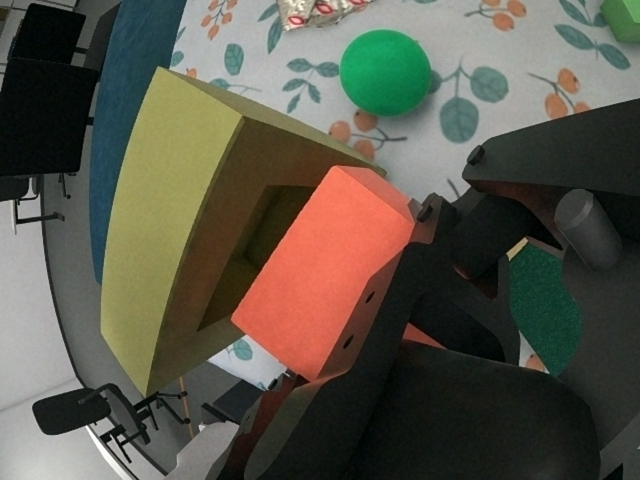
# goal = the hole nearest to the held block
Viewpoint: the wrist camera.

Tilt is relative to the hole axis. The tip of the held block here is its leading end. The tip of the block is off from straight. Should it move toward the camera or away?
away
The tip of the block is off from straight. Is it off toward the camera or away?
toward
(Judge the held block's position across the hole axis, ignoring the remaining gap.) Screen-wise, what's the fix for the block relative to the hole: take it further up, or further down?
Take it further down on the screen.
